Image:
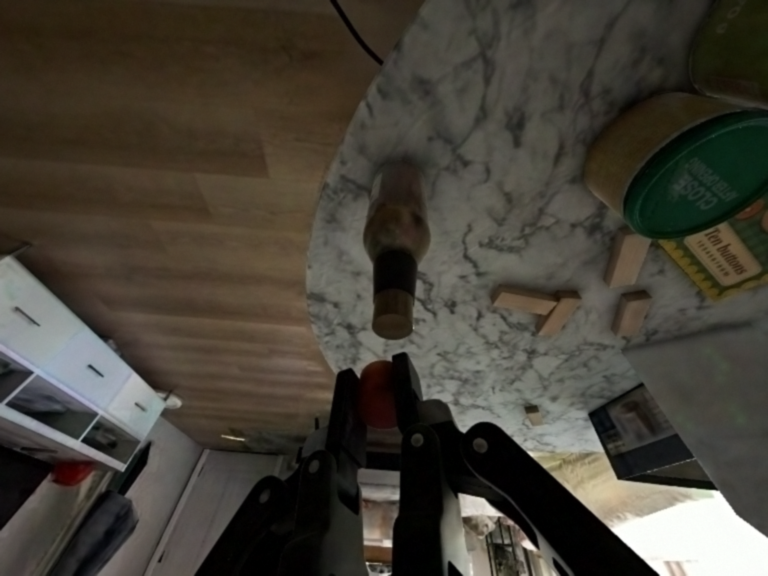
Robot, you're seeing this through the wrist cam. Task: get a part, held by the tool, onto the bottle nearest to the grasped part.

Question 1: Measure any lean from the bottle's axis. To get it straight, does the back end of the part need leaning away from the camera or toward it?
Away from the camera
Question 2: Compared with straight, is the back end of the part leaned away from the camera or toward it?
Toward the camera
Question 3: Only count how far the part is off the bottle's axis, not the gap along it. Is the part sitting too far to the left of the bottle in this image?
Yes
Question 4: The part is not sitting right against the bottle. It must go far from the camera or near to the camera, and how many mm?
Near to the camera, by 20.7 mm.
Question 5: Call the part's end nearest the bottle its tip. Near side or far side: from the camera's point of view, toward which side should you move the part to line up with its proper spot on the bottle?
Near side
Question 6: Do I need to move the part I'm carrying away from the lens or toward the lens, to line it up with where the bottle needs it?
I need to move it toward the lens.
